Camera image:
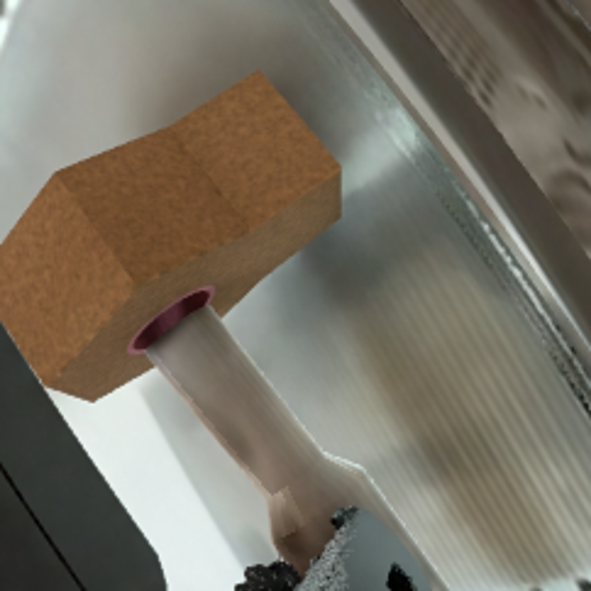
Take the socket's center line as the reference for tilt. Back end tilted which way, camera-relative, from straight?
Away from the camera.
